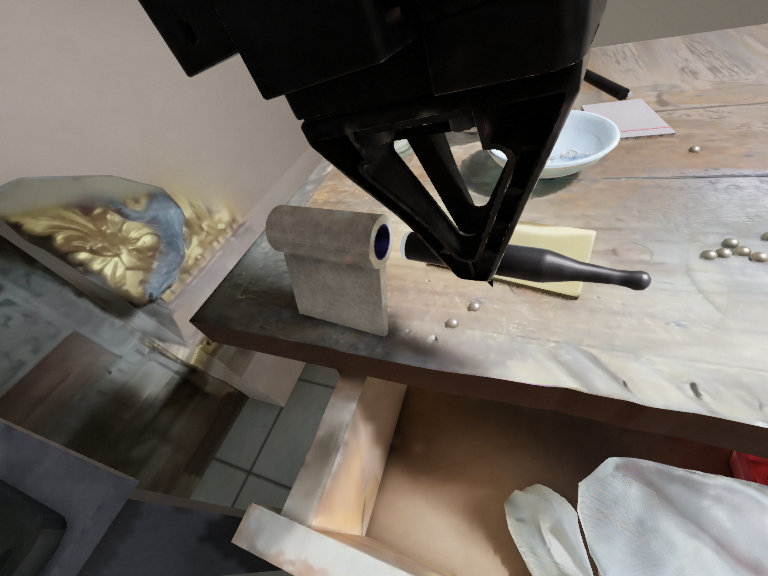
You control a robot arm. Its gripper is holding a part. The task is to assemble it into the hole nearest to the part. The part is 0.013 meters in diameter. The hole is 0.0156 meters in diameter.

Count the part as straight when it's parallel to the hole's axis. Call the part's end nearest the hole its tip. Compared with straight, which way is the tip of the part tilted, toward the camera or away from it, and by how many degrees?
Away from the camera, 5°
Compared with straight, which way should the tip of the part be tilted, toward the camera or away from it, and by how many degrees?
Toward the camera, 5°
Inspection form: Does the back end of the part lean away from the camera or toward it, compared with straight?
The back end leans 5° toward the camera.
